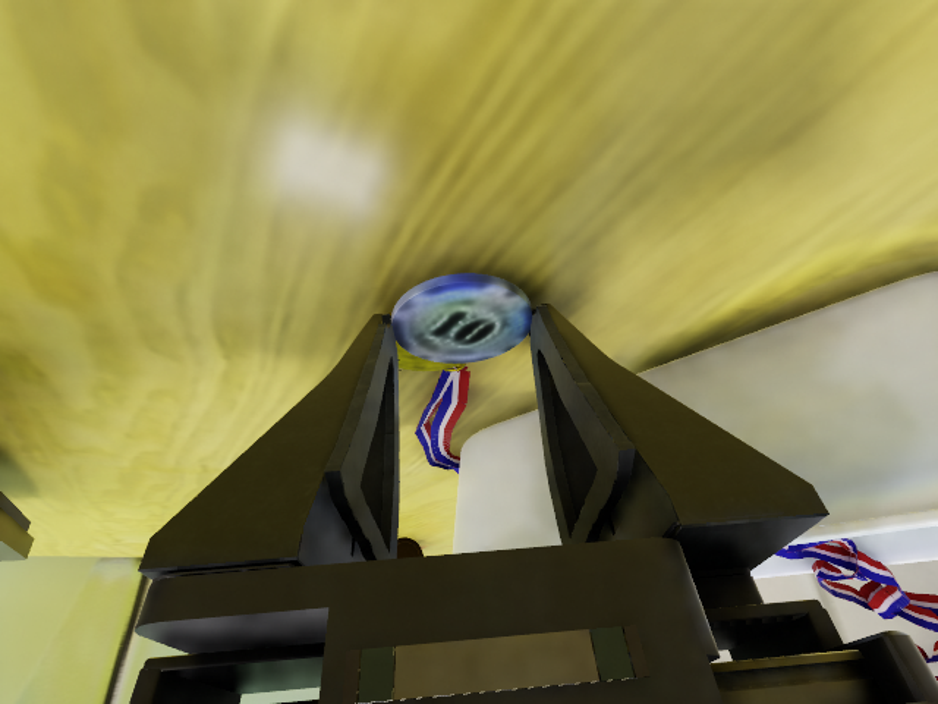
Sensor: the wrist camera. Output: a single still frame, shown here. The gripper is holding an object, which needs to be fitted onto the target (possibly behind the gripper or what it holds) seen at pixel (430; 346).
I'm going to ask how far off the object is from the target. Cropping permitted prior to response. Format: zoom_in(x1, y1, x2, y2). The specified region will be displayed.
zoom_in(350, 140, 670, 460)
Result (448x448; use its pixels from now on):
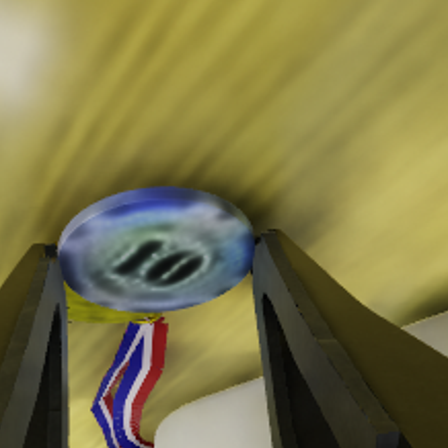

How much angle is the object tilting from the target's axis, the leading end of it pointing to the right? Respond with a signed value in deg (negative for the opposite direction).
-0.8

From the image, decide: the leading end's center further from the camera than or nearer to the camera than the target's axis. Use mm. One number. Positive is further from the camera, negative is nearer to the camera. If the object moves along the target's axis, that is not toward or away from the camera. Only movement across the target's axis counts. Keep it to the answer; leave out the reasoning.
-17

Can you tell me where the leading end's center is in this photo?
[156, 250]

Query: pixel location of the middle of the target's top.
[112, 289]

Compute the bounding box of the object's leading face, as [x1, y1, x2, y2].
[57, 185, 254, 301]

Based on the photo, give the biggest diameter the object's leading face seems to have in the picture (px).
198 px

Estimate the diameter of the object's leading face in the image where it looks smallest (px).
115 px

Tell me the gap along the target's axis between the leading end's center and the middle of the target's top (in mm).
1 mm

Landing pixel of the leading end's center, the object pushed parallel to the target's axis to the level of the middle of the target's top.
[156, 245]

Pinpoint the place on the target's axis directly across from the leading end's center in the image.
[112, 294]
